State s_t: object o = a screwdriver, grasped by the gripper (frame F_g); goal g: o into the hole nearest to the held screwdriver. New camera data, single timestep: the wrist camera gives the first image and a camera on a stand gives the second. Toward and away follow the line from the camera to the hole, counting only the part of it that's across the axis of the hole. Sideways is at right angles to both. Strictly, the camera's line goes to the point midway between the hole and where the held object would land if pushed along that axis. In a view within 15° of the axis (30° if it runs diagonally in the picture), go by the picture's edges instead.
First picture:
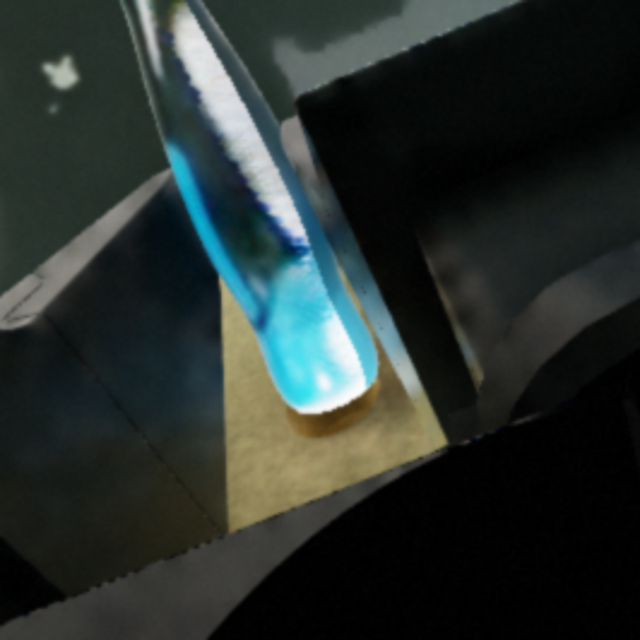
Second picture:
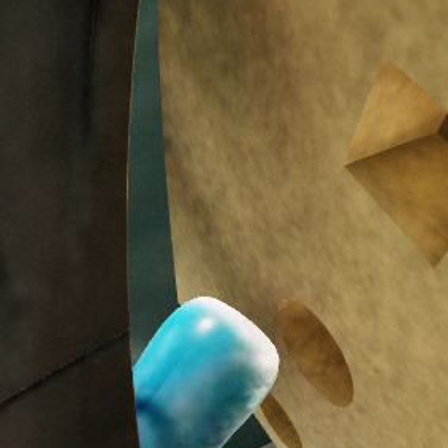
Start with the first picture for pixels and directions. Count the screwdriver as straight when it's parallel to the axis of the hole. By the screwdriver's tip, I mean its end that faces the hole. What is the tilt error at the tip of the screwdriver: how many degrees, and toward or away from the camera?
22° toward the camera
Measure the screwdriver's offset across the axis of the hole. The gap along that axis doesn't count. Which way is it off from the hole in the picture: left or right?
Right
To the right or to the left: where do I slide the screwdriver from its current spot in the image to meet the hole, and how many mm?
To the left, 1.3 mm
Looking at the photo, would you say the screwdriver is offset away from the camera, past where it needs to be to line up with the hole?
No
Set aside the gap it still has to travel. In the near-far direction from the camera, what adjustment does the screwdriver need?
Move it farther from the camera.
